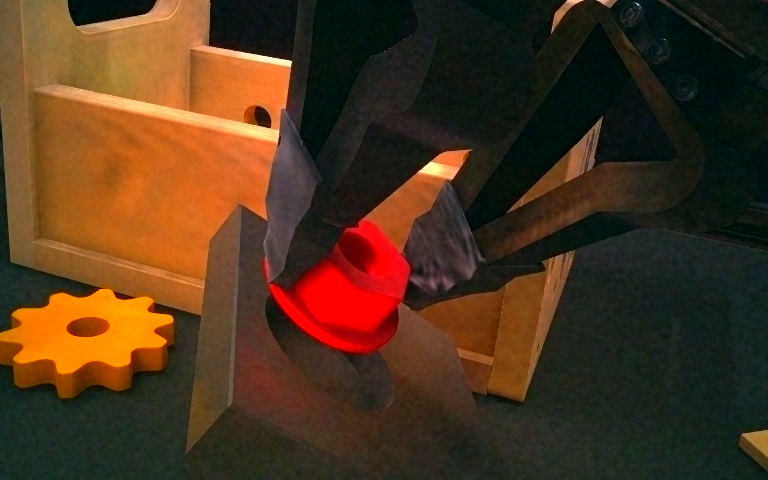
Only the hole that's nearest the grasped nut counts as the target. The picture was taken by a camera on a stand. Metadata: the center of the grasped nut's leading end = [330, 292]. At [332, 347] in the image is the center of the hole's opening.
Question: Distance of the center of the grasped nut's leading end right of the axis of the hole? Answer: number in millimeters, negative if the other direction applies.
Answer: -8.7
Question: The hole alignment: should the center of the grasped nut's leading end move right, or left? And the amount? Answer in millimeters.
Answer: 8.7 mm right
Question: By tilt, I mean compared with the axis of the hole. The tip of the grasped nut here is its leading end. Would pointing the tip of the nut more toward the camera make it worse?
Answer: No
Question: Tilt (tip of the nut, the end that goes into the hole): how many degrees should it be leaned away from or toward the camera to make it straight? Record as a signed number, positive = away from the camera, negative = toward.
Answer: -11°
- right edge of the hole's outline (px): [392, 401]
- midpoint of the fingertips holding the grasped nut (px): [337, 276]
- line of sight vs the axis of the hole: 64 deg
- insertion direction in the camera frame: [-0.63, 0.71, 0.31]
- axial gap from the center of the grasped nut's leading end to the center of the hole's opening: 10.4 mm
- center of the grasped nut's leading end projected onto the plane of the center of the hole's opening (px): [302, 324]
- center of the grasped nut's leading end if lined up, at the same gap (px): [360, 316]
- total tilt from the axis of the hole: 11 deg
